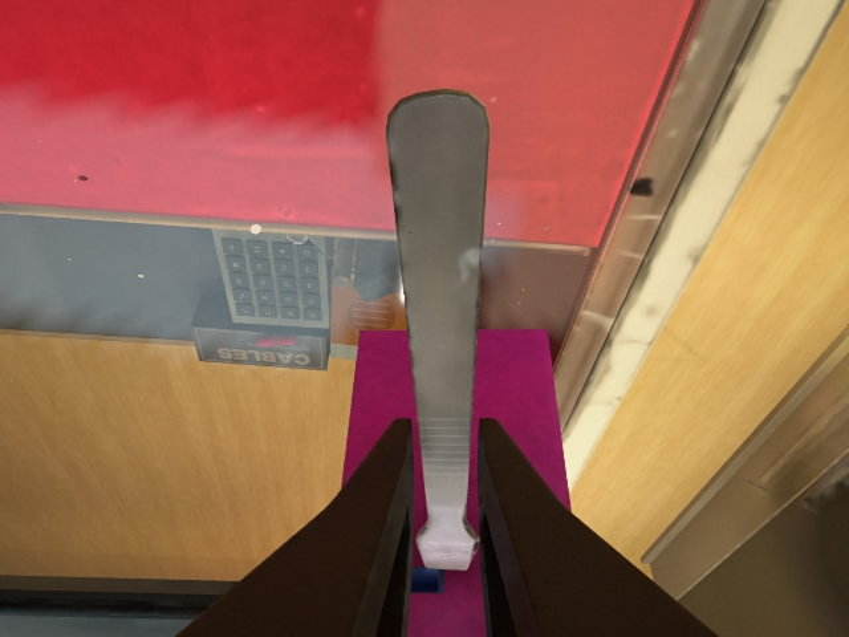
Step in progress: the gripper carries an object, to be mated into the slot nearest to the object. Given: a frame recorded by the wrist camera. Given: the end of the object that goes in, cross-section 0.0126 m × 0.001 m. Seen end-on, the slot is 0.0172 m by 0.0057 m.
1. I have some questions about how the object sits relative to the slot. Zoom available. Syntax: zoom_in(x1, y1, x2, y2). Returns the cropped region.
zoom_in(360, 357, 640, 637)
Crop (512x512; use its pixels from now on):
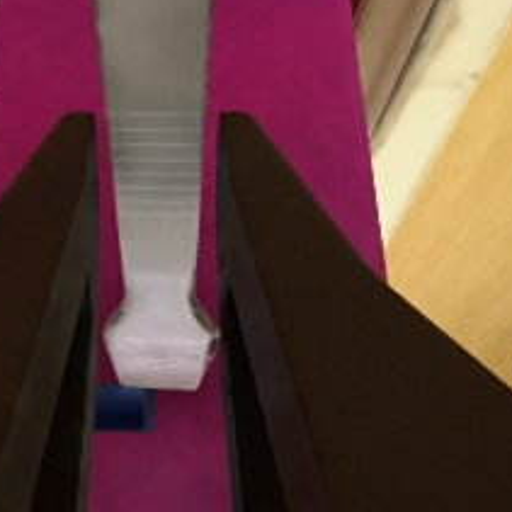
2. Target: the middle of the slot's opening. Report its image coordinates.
(81, 406)
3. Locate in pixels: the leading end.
(160, 387)
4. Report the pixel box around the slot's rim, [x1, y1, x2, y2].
[16, 385, 145, 429]
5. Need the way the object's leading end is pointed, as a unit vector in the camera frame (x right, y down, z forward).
[0.04, 0.67, 0.74]
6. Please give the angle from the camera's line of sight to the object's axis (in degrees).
21°
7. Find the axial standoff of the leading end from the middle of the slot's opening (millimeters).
7.8 mm
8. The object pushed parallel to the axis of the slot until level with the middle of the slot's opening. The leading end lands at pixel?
(160, 408)
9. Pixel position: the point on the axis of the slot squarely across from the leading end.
(78, 385)
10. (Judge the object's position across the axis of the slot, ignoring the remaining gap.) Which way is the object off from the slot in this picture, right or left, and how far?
Right, 10.6 mm
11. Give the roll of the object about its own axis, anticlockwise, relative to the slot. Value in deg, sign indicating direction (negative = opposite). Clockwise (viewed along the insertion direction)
-1
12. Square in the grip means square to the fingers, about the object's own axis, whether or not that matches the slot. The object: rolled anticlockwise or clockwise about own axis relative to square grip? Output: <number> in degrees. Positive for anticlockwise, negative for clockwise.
-1
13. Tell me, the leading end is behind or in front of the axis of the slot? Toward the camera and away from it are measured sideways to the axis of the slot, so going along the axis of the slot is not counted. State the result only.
in front
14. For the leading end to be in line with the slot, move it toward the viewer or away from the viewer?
away
